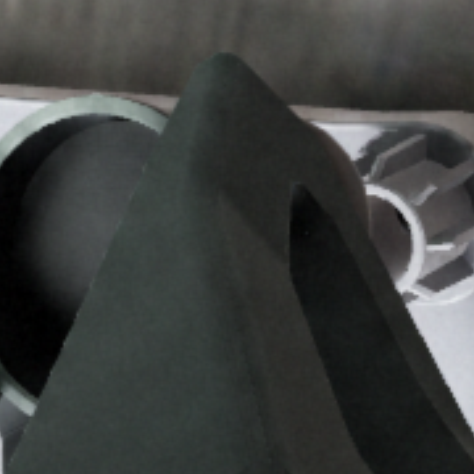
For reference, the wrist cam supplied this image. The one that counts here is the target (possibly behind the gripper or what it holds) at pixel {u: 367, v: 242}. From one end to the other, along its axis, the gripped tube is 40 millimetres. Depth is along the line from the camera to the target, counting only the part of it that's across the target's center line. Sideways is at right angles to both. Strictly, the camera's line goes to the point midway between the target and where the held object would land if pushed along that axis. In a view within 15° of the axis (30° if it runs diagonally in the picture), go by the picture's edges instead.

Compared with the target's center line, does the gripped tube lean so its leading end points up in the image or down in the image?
Down
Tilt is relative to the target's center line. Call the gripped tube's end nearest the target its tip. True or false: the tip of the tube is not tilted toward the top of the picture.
True
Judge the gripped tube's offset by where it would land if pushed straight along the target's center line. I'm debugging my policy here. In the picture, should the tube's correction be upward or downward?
Downward
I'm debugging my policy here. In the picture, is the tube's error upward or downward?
Upward
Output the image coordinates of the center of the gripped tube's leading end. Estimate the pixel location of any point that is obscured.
(276, 220)
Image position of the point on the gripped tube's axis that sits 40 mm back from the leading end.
(91, 263)
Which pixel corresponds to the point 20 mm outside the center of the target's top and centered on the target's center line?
(308, 276)
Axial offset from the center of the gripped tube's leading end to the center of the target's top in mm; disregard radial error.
29.5 mm
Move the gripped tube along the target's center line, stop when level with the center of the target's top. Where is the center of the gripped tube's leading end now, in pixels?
(367, 177)
